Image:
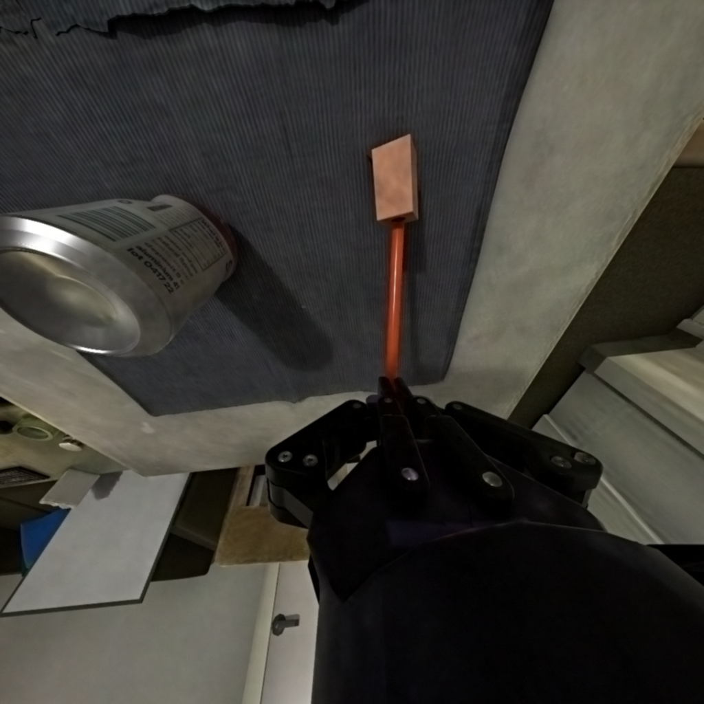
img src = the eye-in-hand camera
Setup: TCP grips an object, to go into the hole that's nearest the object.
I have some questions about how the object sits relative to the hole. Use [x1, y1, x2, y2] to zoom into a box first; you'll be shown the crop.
[350, 190, 450, 290]
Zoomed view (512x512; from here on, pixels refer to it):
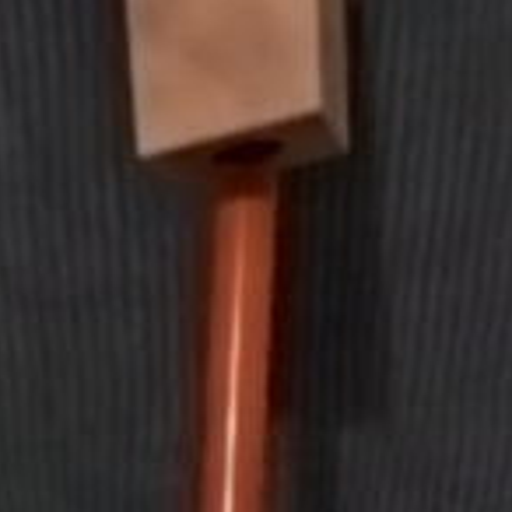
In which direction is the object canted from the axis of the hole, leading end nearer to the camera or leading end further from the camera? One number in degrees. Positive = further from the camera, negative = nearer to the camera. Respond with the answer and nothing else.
+10
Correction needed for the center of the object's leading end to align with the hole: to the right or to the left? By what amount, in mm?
0 mm
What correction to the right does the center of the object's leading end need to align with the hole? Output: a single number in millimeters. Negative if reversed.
0
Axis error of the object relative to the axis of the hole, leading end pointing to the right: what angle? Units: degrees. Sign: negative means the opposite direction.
+6
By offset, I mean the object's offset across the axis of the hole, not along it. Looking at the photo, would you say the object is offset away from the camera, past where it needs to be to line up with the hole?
Yes
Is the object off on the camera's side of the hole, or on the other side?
the other side
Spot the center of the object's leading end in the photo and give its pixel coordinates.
(246, 179)
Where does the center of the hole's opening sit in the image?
(247, 152)
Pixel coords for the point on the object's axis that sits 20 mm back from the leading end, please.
(239, 331)
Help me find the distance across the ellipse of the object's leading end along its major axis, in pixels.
60 px
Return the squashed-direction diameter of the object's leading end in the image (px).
27 px
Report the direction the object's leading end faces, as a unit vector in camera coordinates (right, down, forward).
[0.03, -0.99, -0.12]
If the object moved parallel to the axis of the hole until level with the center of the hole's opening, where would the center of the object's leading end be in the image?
(246, 168)
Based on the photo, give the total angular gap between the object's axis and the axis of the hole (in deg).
12 deg
